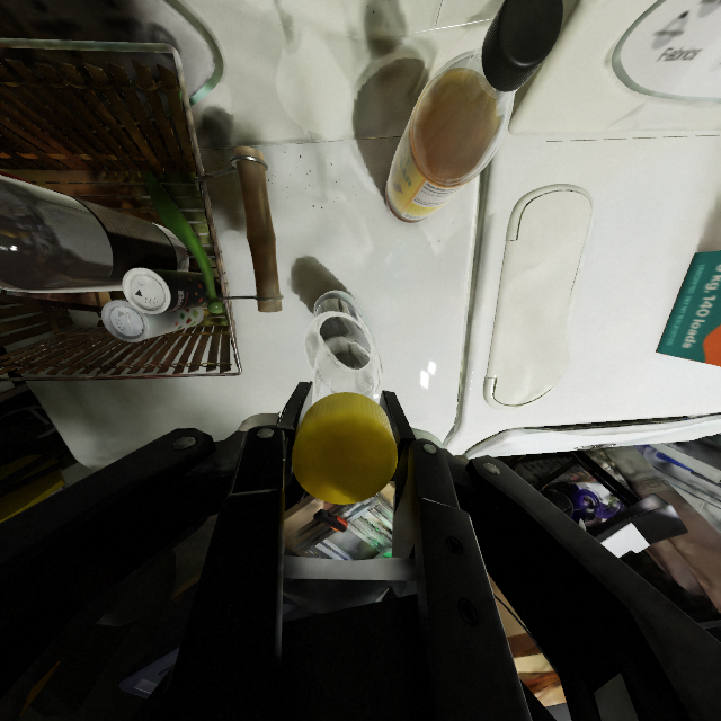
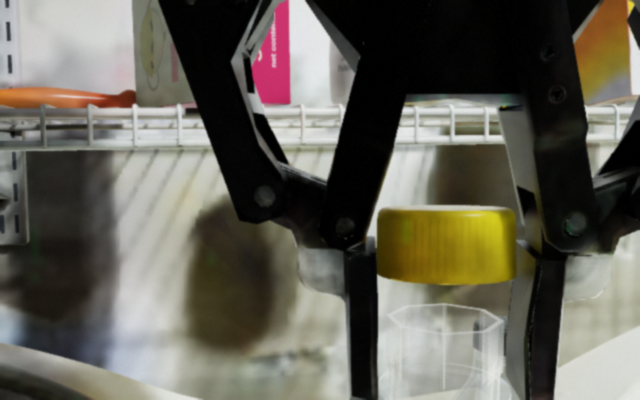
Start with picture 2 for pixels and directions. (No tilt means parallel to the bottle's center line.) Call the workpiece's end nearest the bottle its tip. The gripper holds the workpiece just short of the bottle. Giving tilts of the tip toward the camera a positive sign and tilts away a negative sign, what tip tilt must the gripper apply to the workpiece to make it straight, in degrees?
-3°
